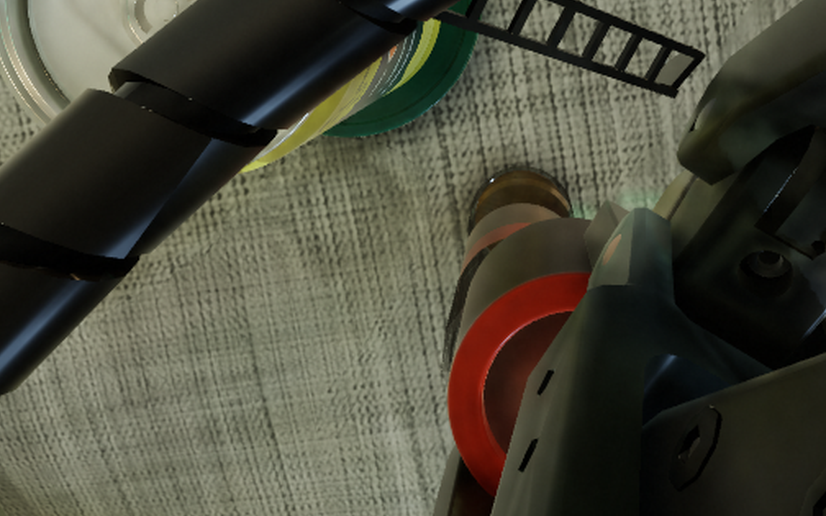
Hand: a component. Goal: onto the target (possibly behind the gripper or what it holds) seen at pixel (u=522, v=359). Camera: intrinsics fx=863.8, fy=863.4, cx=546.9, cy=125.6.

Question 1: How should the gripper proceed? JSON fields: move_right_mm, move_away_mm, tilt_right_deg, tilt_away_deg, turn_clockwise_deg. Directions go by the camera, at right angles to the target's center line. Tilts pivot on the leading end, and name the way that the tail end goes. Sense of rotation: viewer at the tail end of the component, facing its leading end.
{"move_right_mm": -9.3, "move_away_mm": 12.3, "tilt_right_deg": 1, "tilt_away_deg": 4, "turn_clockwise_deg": 0}
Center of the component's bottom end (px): (569, 320)
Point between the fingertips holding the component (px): (585, 355)
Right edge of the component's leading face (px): (674, 314)
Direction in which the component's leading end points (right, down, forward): [0.00, -0.07, 1.00]
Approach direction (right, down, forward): [-0.02, -0.13, 0.99]
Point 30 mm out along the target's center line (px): (522, 431)
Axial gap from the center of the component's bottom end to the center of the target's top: 0.0126 m
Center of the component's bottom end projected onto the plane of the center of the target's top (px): (566, 297)
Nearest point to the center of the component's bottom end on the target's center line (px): (522, 386)
